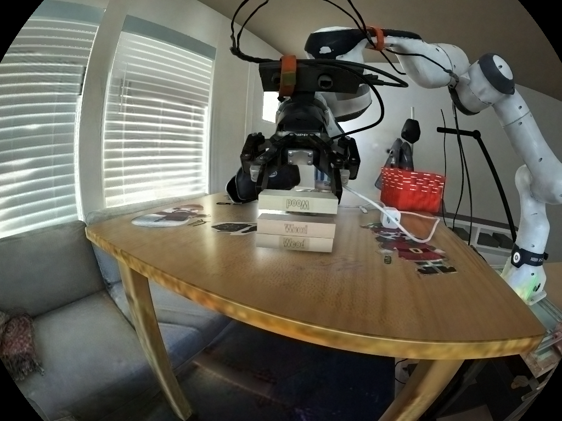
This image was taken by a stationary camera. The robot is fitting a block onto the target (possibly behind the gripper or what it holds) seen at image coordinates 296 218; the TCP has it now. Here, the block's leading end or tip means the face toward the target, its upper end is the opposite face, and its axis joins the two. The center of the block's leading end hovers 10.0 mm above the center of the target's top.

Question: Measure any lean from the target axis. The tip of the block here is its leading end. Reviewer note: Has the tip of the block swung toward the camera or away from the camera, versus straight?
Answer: The tip has swung 5° away from the camera.
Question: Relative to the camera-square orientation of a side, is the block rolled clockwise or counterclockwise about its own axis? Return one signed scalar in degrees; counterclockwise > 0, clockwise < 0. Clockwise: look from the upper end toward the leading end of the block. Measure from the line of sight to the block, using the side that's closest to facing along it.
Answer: -1
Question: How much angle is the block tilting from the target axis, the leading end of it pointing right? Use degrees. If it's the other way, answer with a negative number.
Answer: 0
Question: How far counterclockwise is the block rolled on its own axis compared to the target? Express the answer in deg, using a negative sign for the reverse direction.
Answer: 1
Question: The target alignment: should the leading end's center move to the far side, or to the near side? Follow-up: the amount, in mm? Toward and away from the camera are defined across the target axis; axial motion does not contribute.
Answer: Can't tell exactly from this view: somewhere between 10.0 mm to the near side and 6.0 mm to the far side. I'd look again from closer, or from another side.
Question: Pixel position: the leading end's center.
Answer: [297, 207]
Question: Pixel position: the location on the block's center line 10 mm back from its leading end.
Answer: [298, 198]
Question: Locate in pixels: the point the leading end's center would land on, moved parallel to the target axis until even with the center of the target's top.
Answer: [297, 217]
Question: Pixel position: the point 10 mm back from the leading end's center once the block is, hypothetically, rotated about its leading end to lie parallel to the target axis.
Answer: [298, 197]
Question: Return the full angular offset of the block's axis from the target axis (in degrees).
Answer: 5°
